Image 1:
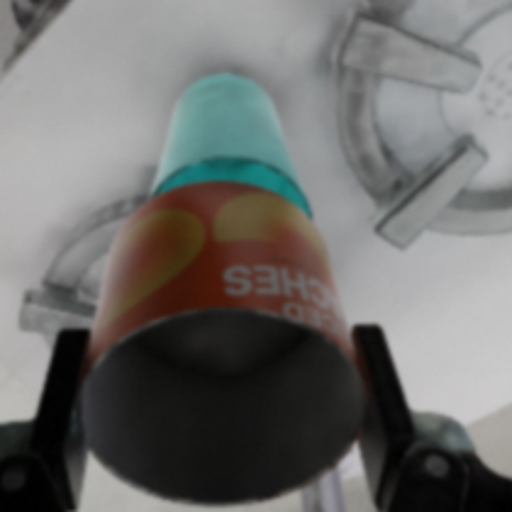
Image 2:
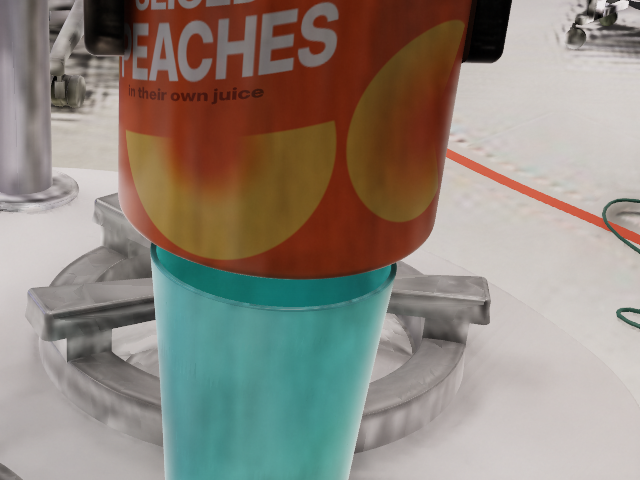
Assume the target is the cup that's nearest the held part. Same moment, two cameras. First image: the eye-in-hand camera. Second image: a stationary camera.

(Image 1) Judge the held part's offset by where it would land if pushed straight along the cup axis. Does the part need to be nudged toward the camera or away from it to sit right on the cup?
Toward it
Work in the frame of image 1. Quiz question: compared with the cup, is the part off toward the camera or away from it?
Away from it
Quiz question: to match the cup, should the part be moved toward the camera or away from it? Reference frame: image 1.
Toward it
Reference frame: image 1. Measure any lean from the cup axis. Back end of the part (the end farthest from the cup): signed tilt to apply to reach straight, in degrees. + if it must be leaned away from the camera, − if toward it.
3.8°
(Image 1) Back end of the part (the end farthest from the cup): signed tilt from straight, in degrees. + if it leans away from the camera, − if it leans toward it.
-3.8°
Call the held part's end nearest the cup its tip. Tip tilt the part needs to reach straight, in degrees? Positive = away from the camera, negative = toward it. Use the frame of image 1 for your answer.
-3.8°
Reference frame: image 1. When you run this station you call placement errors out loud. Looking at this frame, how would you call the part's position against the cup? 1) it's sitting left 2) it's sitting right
1
